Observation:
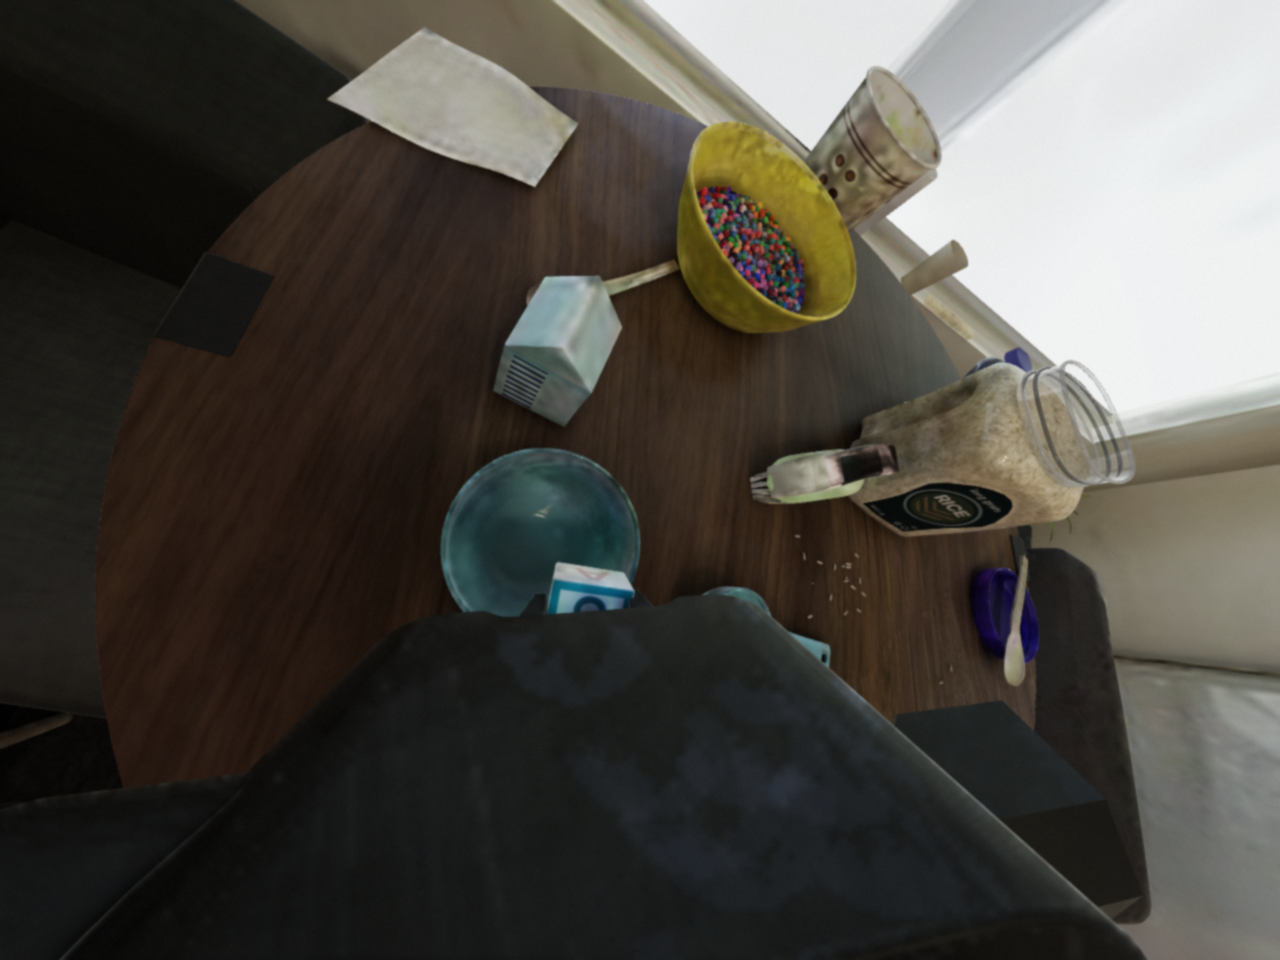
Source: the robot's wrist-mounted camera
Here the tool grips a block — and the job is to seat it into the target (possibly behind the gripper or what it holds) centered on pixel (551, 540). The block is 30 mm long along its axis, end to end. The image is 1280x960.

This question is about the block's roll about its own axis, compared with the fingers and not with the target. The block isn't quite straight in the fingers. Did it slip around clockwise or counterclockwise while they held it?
It slipped around clockwise, 12 degrees.
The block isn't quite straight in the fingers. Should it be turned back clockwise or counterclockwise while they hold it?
It should be turned back counterclockwise, 12 degrees.
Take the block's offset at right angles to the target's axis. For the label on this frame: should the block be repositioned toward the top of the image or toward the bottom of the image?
Top
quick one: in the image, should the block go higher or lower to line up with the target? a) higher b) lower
a
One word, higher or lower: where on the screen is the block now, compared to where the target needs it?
lower
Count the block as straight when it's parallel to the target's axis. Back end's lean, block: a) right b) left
b
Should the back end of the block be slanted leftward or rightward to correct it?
It should be slanted rightward.
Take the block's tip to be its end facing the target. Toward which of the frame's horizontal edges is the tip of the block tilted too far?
Toward the top edge
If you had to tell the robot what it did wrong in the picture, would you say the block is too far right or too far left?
I'd say it's too far right.
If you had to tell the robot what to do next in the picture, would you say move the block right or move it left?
I'd say move it left.
